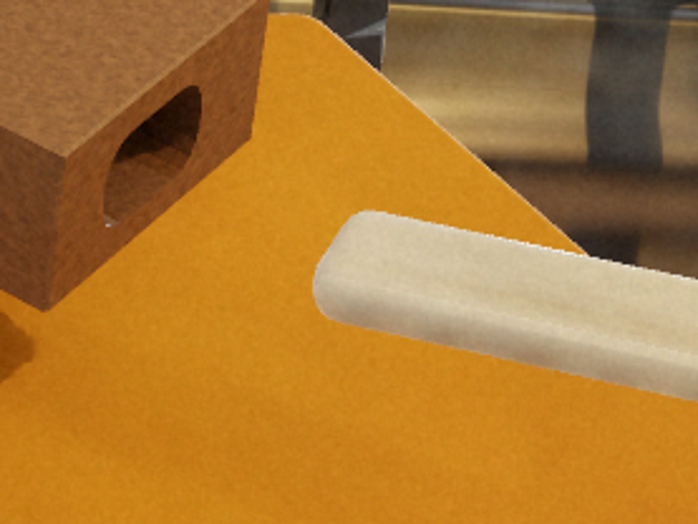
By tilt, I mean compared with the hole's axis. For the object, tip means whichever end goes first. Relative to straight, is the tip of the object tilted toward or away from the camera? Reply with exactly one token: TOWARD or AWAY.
TOWARD
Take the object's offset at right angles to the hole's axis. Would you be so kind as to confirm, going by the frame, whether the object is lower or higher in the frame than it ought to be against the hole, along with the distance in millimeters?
Lower, 1.7 mm
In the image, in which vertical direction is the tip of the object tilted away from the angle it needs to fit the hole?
Down
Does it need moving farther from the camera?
Yes.
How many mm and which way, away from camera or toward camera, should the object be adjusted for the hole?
7.0 mm away from the camera.
